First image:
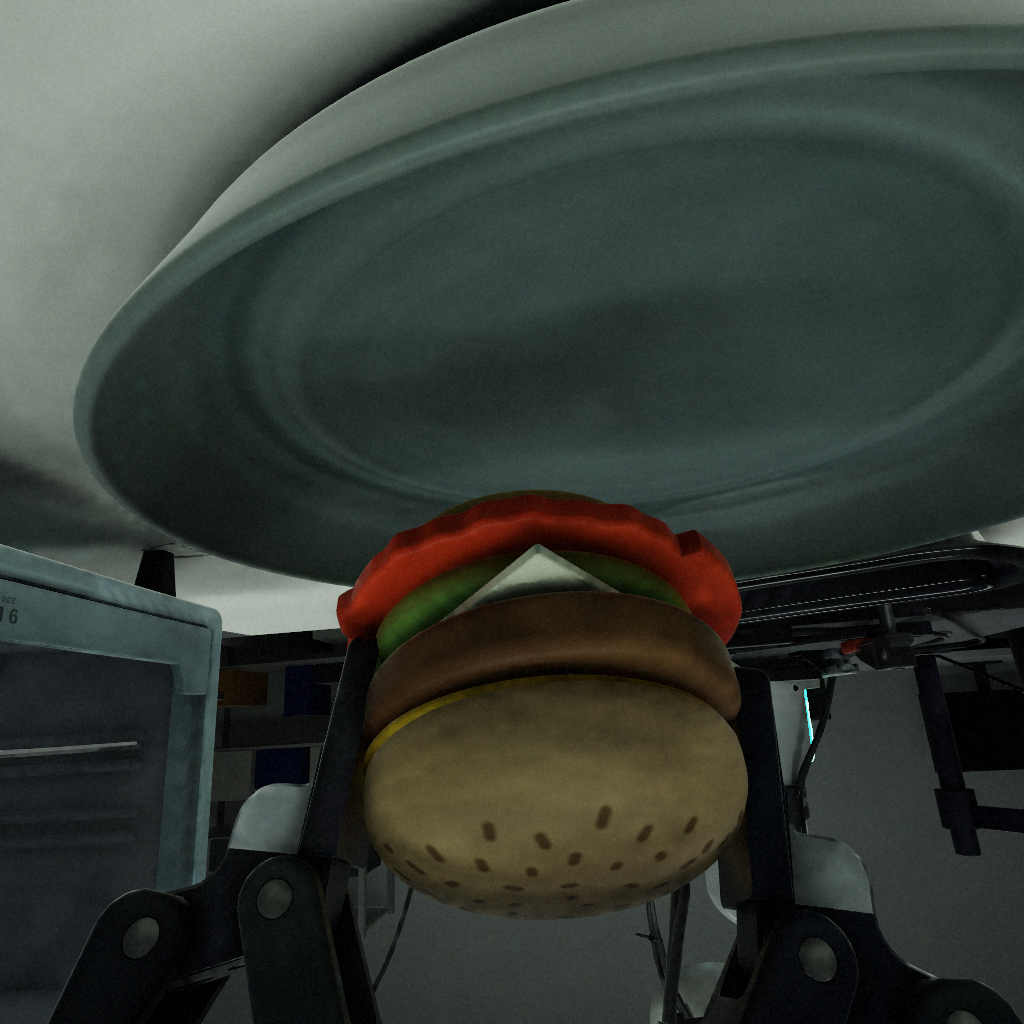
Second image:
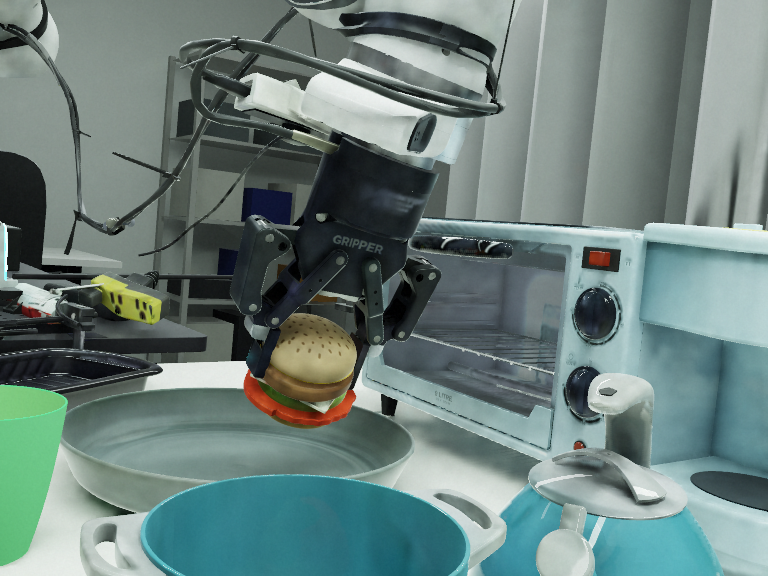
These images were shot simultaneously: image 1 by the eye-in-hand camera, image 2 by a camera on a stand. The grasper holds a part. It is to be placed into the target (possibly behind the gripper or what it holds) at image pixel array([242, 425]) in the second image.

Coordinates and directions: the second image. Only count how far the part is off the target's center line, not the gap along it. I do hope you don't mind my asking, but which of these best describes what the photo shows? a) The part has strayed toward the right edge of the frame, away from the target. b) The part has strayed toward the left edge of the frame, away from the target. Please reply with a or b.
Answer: a
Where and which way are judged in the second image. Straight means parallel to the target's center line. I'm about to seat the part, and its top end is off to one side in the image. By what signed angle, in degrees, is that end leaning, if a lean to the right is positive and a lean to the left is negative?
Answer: 8°
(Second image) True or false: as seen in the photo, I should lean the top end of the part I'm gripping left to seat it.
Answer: True
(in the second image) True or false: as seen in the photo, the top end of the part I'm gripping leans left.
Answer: False
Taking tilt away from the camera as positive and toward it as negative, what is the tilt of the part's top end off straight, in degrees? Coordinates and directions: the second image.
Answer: -24°
